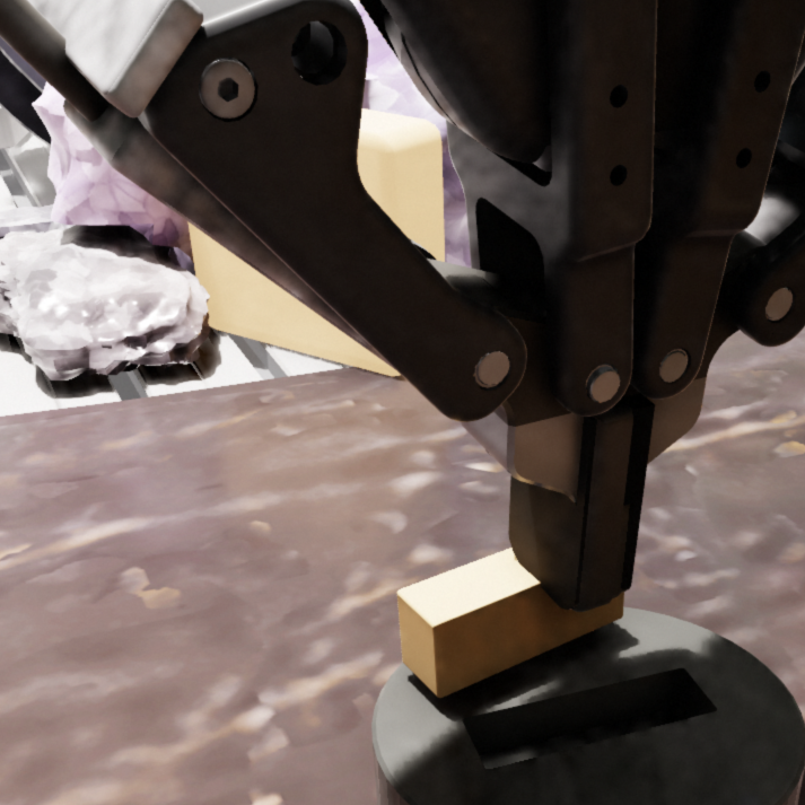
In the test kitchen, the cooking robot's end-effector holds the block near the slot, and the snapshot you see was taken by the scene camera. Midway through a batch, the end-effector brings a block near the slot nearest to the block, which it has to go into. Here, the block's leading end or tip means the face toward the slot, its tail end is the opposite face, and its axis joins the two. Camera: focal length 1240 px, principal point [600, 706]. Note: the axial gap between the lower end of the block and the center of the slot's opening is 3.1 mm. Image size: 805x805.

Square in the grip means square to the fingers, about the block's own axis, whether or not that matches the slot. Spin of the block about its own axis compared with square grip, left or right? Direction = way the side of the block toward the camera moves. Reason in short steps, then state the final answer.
Across its leading end, its midline runs from [418, 681] to [604, 602]
Square in the fingers, that would run from [411, 674] to [612, 608]
So it's rolled about 7° right
=> right
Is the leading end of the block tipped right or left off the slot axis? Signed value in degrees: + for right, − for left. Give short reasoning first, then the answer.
Leading end at [516, 640]
10 mm back along its center line: [515, 592]
If it were straight, that would be at [516, 592]
The difference has a component of 1.1 px left
At about 5.75 px/mm, that's 1.1 / 5.75 = 0.2 mm
Its tail end leans asin(0.2 / 10) = 1° that way, so its leading end points right
=> +1
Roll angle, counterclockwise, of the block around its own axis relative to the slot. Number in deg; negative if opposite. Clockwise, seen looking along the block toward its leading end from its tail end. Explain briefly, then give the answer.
Across its leading end, its midline runs from [418, 681] to [604, 602]
Matched to the slot, that would run from [404, 666] to [620, 616]
So it's rolled about 15° counterclockwise
=> +15
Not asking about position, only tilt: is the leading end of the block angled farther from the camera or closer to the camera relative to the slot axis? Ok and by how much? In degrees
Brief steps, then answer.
If it were straight, the block would be seen about 57° from end-on
It's seen about 56° from end-on
Its tail end leans 57 - 56 = 1° closer to the camera, so its leading end points farther from the camera
=> farther, 1°
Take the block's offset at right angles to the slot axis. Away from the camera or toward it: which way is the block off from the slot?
away
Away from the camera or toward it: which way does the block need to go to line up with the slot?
toward
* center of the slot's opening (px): [591, 715]
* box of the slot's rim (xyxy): [456, 667, 722, 769]
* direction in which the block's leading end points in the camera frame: [-0.03, 0.80, 0.60]
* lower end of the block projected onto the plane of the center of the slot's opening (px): [516, 654]
